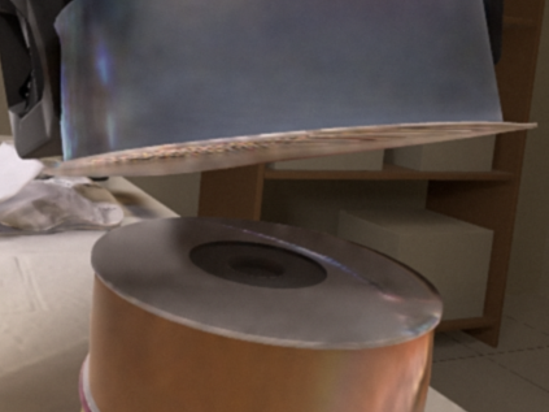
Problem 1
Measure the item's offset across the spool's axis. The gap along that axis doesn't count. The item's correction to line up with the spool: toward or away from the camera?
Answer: Away

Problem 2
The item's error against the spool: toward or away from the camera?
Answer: Toward

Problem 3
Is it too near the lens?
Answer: Yes

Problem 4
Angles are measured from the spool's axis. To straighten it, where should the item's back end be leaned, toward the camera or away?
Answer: It should be leaned toward the camera.

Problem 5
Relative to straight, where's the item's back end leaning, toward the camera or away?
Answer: It's leaning away from the camera.

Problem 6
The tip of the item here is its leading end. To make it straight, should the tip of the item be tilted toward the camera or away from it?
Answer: The tip should be tilted 10° away from the camera.

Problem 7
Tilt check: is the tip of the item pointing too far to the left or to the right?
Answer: right

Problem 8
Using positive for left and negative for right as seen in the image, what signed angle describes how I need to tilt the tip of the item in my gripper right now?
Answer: 12°

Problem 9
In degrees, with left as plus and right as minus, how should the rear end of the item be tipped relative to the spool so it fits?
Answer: -12°
